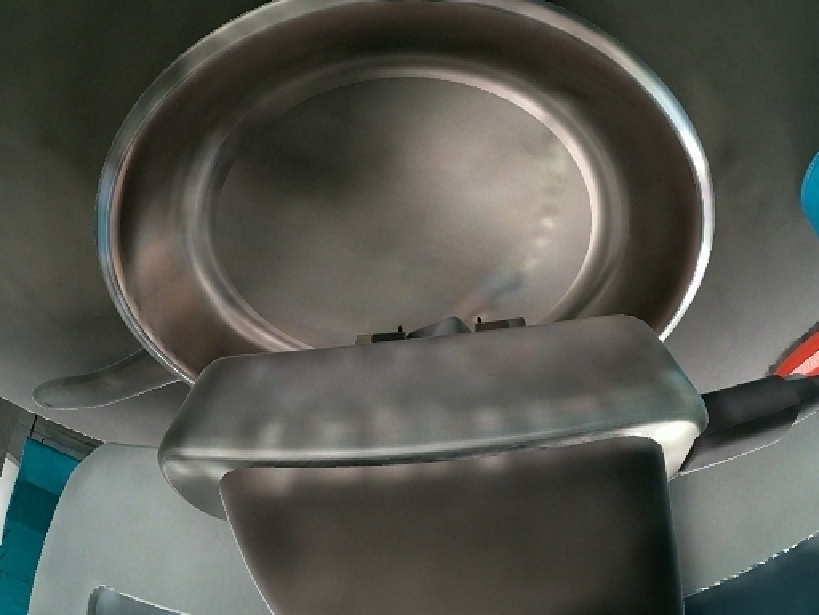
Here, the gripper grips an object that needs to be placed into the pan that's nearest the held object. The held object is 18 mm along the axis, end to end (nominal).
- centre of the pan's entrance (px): [408, 338]
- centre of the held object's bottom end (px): [442, 334]
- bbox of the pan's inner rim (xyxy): [108, 6, 699, 441]
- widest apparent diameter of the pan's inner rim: 593 px
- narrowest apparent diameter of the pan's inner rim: 433 px
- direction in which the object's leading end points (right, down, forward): [-0.03, -0.78, 0.62]
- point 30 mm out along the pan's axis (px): [411, 413]
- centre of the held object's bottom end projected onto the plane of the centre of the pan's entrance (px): [439, 300]
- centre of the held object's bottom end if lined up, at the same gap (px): [409, 370]
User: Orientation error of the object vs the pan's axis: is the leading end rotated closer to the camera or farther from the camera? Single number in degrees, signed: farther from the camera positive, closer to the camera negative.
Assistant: -0.3
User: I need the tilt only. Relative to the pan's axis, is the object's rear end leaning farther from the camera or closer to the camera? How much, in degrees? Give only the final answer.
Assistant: farther, 0.3°
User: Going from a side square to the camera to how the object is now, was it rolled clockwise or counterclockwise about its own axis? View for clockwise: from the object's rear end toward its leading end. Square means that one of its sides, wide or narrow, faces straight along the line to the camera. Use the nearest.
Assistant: counterclockwise
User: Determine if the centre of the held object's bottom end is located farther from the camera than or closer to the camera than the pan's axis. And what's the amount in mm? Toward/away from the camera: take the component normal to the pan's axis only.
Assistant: closer, 21.3 mm
